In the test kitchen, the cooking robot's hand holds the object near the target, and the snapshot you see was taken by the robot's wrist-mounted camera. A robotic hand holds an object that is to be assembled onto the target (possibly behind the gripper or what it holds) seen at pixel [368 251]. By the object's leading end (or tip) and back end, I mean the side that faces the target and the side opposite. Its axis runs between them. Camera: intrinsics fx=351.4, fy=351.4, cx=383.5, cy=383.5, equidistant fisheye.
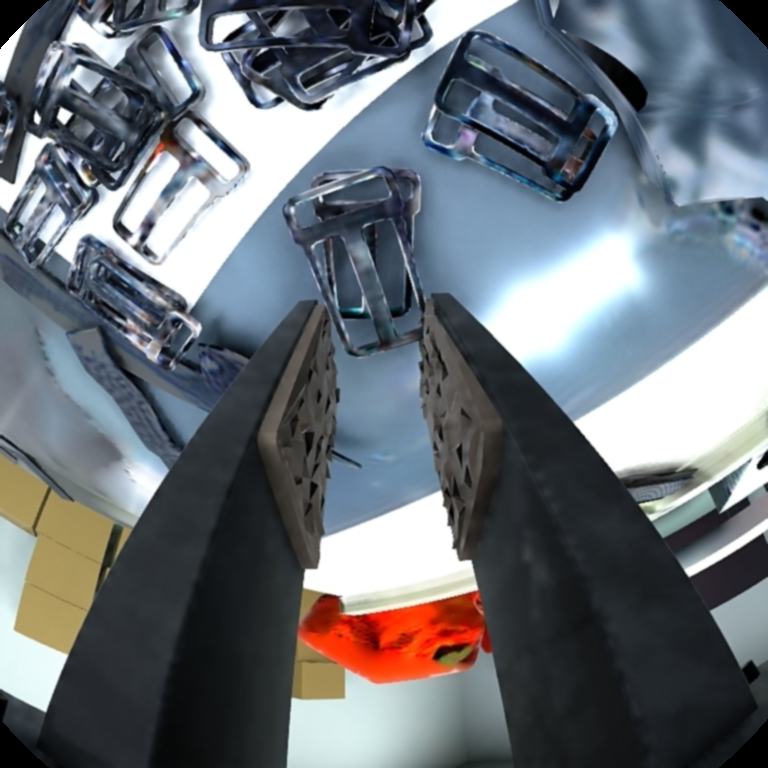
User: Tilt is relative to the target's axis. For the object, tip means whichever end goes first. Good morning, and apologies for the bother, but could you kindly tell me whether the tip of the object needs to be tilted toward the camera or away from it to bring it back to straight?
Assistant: Toward

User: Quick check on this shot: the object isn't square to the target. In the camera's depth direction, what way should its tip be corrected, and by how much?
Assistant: Toward the camera, 15°

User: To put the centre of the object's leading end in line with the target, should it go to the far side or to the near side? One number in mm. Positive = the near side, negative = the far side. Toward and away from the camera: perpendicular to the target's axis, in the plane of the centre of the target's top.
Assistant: 0.2

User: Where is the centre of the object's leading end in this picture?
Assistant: (364, 266)

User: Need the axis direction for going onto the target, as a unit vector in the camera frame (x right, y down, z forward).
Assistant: [-0.03, -0.70, 0.71]

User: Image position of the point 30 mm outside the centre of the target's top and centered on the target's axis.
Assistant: (367, 333)

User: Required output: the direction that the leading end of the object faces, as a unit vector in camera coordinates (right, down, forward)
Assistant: [-0.04, -0.49, 0.87]

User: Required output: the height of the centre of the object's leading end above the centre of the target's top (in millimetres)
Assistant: 7.2 mm

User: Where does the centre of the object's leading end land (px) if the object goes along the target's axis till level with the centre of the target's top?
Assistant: (365, 252)

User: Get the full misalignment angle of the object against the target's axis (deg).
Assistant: 15 deg
